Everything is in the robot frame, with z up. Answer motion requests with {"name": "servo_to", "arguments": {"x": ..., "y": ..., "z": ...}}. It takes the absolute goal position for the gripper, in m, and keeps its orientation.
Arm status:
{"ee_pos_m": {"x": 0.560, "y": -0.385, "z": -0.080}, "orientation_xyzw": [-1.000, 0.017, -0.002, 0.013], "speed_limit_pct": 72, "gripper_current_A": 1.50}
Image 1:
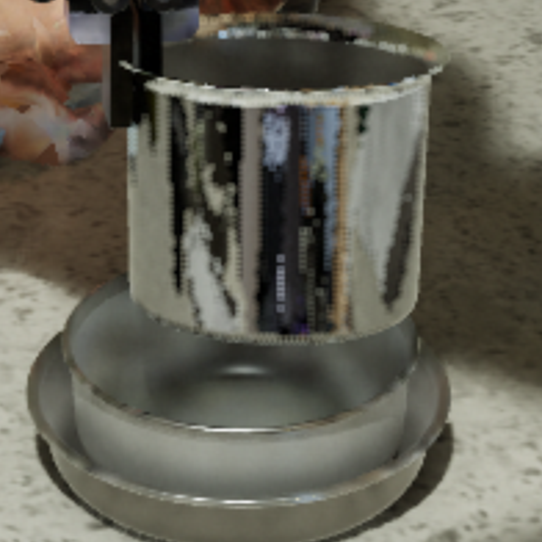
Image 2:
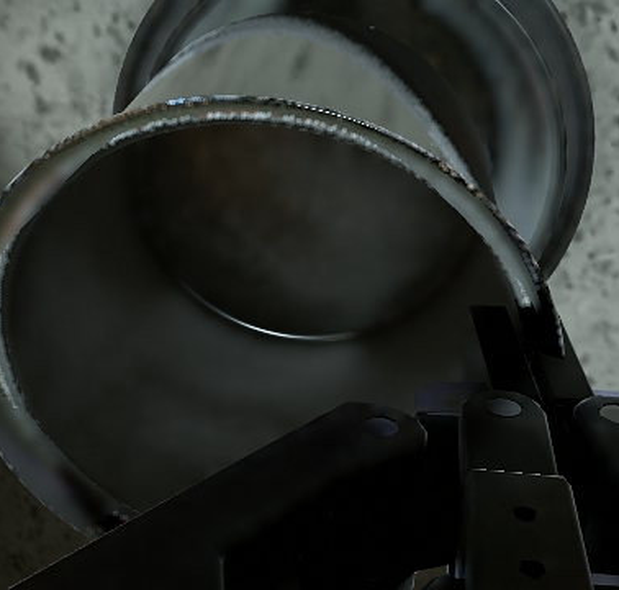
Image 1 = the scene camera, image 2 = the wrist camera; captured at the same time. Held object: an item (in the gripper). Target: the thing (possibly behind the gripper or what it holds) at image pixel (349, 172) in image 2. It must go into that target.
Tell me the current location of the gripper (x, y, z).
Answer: {"x": 0.560, "y": -0.385, "z": -0.080}

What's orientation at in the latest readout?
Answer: [-1.000, 0.017, -0.002, 0.013]

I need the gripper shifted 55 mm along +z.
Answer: {"name": "servo_to", "arguments": {"x": 0.560, "y": -0.385, "z": -0.025}}
